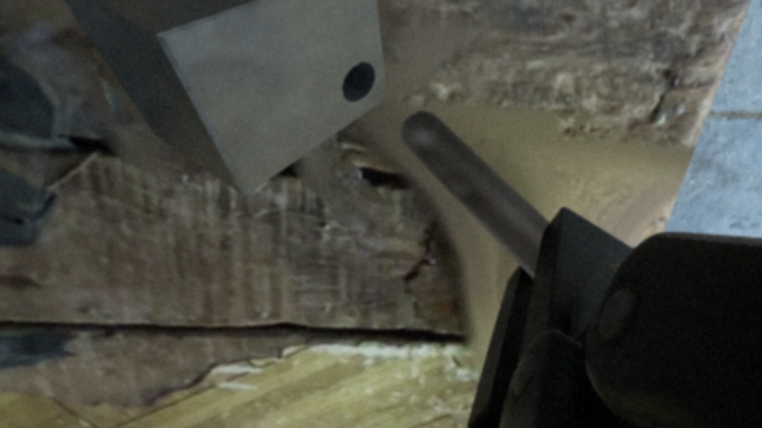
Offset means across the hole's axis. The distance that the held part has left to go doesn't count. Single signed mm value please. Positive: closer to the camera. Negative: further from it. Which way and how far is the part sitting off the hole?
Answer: 7
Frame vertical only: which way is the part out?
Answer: Toward the bottom
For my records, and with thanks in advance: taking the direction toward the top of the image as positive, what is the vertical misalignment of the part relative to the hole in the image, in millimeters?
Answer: -4 mm
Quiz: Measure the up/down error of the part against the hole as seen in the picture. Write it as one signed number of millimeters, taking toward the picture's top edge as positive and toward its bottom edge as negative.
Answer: -4 mm
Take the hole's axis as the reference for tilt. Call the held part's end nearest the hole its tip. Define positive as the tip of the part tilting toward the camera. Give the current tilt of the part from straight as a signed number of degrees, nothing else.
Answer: -6.0
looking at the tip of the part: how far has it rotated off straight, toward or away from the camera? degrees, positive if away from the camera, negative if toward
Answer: +6.0°
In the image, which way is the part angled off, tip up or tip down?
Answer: Tip up
